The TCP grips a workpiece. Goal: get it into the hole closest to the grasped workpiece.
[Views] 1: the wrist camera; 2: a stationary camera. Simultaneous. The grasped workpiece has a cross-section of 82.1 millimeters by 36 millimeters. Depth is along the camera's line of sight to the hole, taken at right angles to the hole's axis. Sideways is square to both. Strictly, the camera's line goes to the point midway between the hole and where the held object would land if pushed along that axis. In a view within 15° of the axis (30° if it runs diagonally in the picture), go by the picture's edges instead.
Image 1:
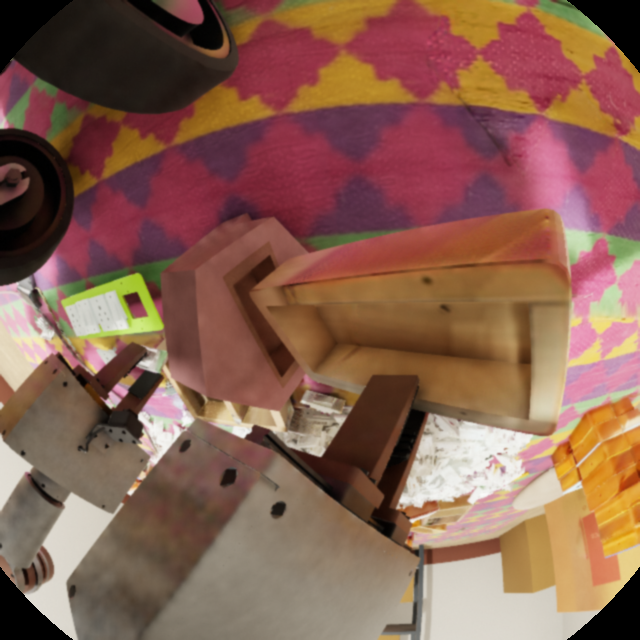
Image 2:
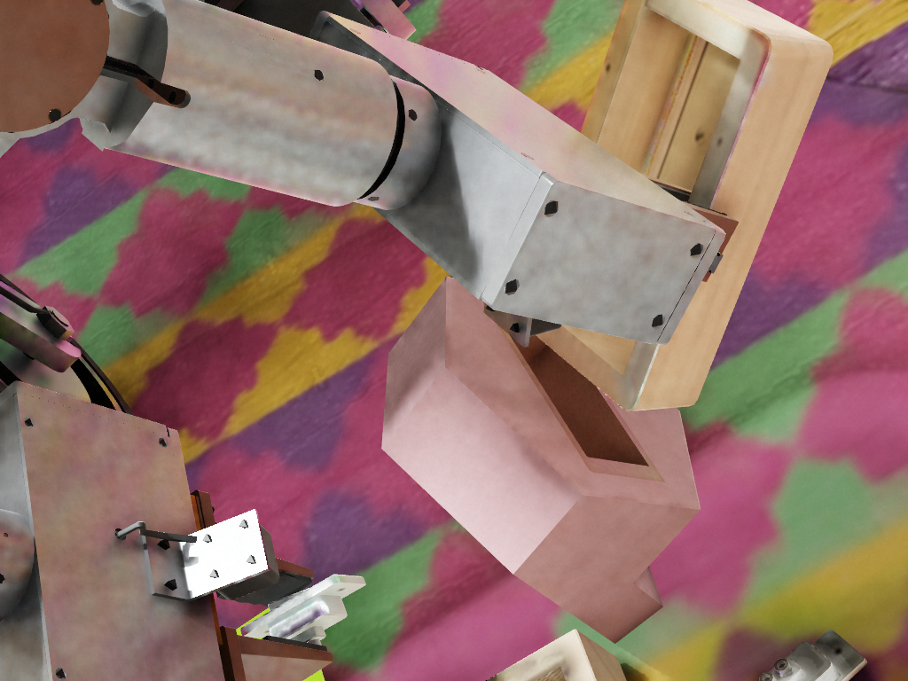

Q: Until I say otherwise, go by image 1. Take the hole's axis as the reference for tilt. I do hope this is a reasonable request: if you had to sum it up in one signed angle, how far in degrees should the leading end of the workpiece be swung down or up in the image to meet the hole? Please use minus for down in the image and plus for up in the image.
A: +2°
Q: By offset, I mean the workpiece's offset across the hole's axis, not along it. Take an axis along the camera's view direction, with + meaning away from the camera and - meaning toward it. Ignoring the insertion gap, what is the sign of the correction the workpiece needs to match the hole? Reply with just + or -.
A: -
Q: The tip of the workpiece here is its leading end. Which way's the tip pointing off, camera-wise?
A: Away from the camera.
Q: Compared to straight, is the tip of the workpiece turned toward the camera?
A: No
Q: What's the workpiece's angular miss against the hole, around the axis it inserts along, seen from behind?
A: 2 degrees counterclockwise
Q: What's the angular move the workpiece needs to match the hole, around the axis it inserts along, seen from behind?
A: 2 degrees clockwise
